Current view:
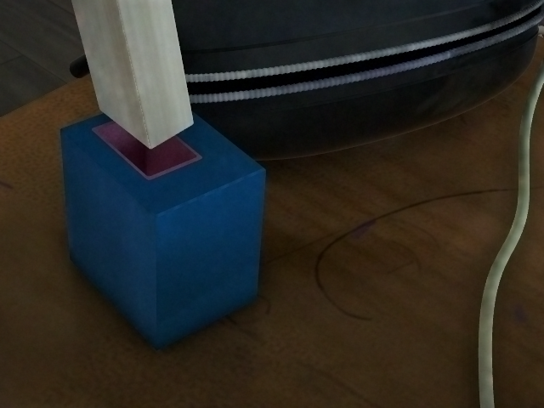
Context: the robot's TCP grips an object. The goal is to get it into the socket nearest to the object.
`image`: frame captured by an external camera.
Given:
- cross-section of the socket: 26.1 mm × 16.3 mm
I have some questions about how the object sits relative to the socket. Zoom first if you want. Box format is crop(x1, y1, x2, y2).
crop(10, 0, 290, 280)
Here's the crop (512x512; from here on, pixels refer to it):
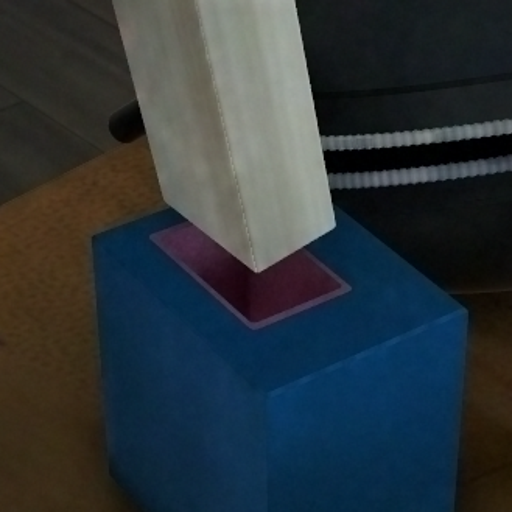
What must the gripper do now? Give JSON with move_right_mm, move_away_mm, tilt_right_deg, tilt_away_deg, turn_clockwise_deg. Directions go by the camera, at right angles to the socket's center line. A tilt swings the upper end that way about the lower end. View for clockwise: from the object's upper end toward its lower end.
{"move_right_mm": -0.1, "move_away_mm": -0.1, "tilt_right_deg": 9, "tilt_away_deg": 4, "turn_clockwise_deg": 1}
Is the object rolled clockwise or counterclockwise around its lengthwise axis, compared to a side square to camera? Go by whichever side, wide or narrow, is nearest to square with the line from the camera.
counterclockwise
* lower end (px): (249, 214)
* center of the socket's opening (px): (249, 262)
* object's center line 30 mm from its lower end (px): (211, 45)
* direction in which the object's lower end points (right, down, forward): [0.09, 0.72, 0.69]
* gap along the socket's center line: 8.6 mm
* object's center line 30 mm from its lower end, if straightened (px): (246, 34)
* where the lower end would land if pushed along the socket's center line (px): (249, 261)
